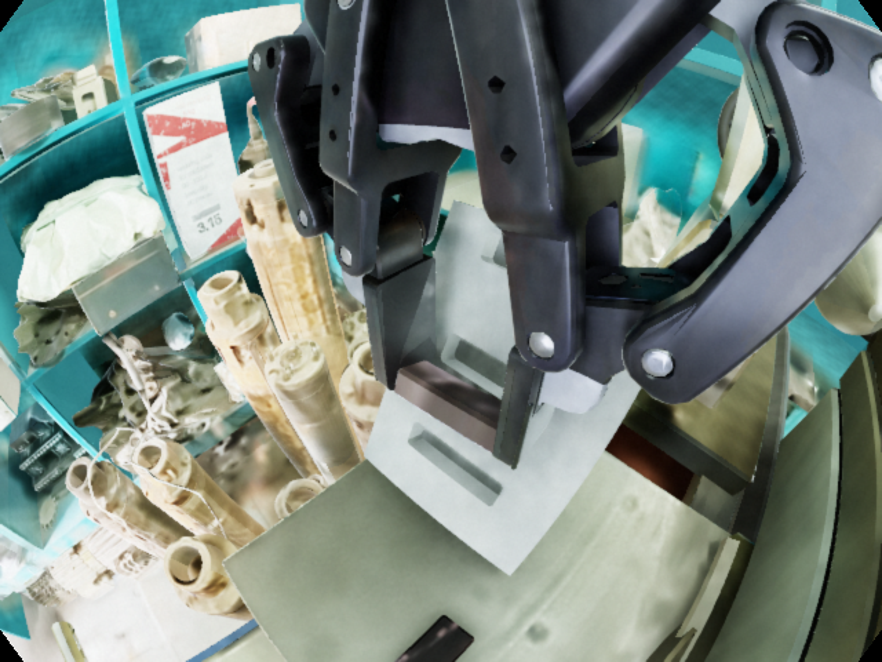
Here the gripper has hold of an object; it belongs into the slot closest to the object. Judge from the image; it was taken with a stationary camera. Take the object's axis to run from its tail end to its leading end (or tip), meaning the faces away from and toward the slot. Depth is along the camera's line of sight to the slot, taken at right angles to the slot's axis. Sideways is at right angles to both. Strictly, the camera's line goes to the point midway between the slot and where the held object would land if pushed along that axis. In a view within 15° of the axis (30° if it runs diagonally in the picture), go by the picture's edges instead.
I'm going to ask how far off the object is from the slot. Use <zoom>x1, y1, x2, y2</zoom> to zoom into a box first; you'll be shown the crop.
<zoom>380, 230, 640, 490</zoom>
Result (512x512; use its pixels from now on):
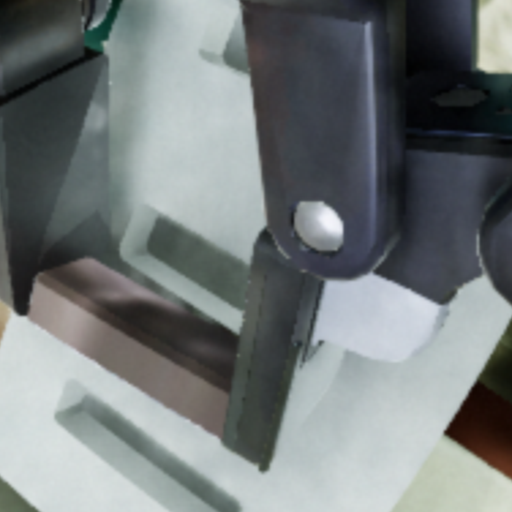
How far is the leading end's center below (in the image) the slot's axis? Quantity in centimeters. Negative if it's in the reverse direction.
0.3
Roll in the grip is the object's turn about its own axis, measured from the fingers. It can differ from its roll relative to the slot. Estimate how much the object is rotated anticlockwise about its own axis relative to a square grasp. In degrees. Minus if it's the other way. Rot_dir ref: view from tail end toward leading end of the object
1
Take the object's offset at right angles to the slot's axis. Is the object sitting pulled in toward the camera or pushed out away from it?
Pushed out away from the camera, 7 mm.
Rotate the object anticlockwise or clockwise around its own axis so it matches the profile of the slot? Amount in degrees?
4 degrees clockwise
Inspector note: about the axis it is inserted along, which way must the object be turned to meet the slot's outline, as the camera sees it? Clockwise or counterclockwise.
clockwise
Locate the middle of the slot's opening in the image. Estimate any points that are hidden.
(224, 287)
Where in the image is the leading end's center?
(174, 329)
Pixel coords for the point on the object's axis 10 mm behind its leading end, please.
(138, 347)
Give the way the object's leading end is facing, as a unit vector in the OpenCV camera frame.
[0.57, -0.11, 0.81]
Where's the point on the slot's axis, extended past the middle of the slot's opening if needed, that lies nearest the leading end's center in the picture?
(206, 293)
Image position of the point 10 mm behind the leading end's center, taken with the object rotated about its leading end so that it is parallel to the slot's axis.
(139, 343)
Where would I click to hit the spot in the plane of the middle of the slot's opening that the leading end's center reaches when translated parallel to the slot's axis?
(193, 322)
